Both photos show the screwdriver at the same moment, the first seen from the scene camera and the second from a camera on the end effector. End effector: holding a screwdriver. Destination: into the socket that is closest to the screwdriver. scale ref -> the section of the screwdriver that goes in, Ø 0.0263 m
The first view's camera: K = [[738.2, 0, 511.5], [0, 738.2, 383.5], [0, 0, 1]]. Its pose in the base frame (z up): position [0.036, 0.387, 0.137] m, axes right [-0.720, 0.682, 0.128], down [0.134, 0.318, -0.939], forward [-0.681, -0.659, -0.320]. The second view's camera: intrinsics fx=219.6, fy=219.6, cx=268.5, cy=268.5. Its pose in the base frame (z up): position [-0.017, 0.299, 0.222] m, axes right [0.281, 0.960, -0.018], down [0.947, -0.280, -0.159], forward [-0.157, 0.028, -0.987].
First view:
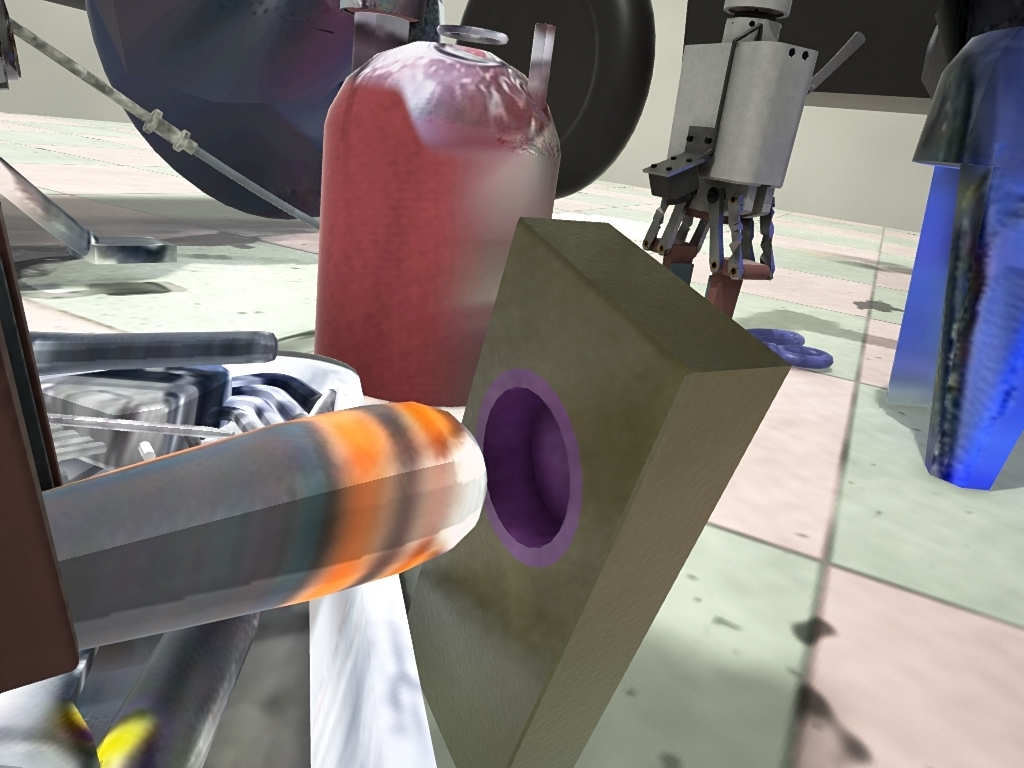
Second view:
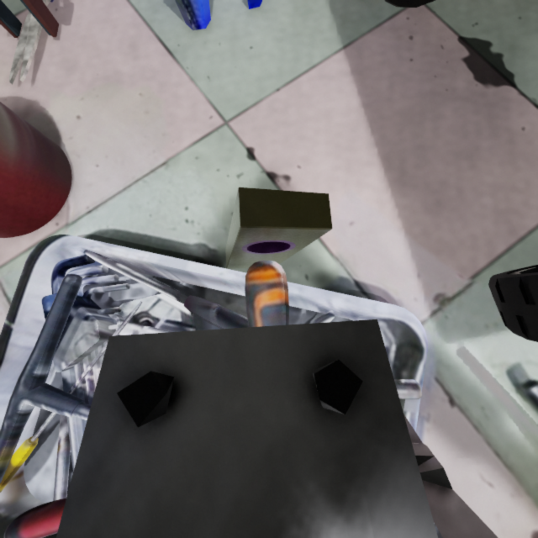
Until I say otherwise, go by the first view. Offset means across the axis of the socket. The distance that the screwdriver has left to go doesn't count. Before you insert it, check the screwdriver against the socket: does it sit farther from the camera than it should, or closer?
Farther
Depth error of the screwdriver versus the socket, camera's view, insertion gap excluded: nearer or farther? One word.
farther
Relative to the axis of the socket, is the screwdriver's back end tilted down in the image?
yes
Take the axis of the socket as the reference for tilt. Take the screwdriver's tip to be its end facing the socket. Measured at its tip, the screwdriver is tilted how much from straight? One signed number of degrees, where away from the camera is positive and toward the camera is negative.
-3°
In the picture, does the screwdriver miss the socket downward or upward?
It misses upward in the picture.
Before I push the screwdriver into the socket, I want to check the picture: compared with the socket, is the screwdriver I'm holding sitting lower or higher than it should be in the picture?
higher
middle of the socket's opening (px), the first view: (522, 467)
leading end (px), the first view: (473, 464)
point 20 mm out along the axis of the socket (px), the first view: (419, 481)
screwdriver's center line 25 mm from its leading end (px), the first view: (334, 500)
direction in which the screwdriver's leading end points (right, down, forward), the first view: [0.86, -0.17, 0.48]
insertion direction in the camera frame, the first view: [0.85, -0.06, 0.52]
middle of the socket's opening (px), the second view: (268, 247)
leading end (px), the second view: (264, 260)
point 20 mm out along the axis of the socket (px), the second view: (270, 278)
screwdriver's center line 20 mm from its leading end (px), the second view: (266, 291)
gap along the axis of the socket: 8.3 mm
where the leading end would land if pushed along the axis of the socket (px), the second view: (264, 248)
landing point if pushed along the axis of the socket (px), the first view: (513, 459)
